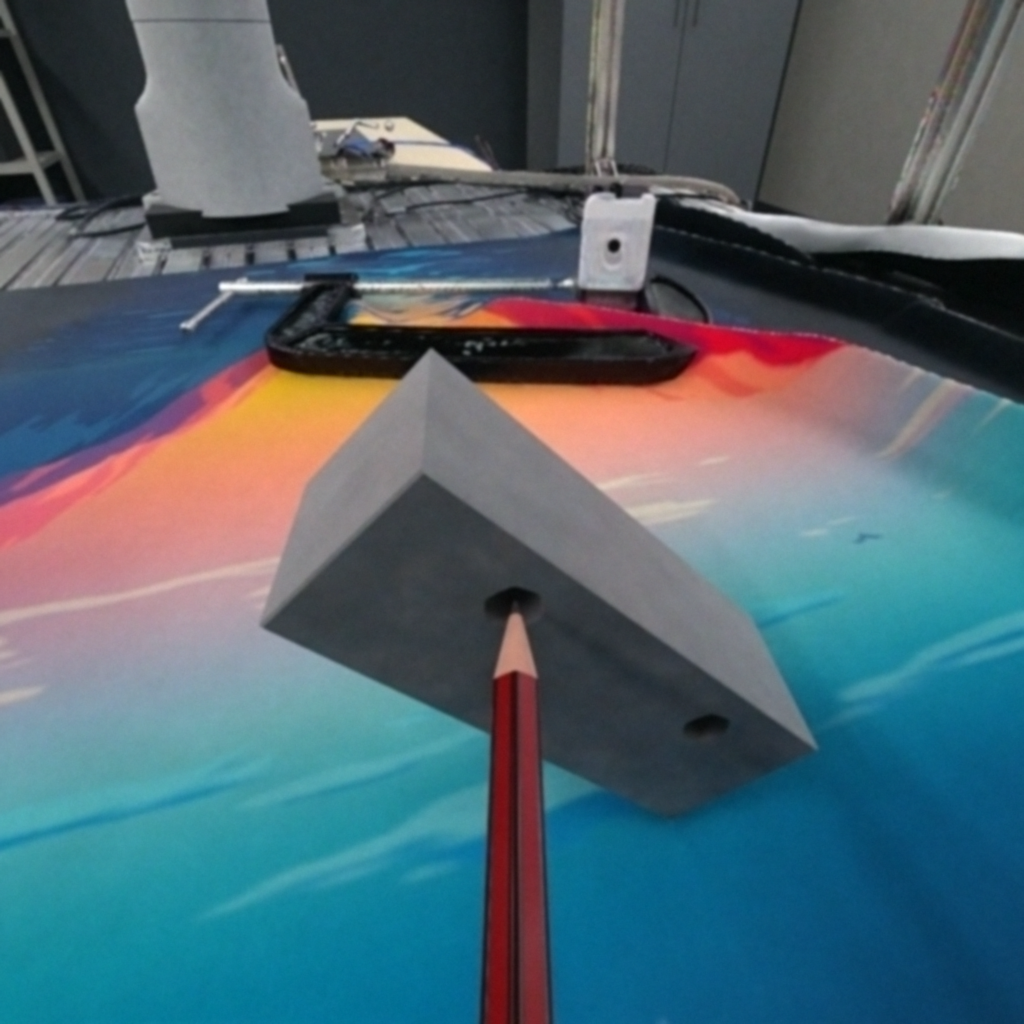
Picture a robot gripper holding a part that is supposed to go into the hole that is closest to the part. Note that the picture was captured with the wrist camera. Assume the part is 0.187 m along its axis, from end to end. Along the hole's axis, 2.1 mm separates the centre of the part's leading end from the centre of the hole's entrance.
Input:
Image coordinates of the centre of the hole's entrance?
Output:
x=513, y=609
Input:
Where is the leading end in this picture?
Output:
x=515, y=601
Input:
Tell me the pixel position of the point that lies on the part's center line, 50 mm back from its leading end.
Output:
x=516, y=927
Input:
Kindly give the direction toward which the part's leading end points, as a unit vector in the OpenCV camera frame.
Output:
[0.00, -0.53, 0.85]
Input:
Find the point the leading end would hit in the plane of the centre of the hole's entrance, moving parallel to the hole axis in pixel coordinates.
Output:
x=514, y=592
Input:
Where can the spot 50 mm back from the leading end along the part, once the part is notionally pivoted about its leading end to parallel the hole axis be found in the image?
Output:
x=552, y=948
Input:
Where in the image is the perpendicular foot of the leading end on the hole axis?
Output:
x=514, y=617
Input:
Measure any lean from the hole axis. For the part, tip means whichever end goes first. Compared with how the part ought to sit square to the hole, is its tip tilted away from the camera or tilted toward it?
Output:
Away from the camera
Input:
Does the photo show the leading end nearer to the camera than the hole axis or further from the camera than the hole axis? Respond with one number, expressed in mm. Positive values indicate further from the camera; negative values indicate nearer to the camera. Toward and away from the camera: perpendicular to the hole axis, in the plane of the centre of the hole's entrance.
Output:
-4.1
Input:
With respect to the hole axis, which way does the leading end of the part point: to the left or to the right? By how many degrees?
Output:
right, 4°
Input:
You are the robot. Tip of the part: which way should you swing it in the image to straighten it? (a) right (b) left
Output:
b
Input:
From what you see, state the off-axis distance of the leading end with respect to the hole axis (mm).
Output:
4.1 mm
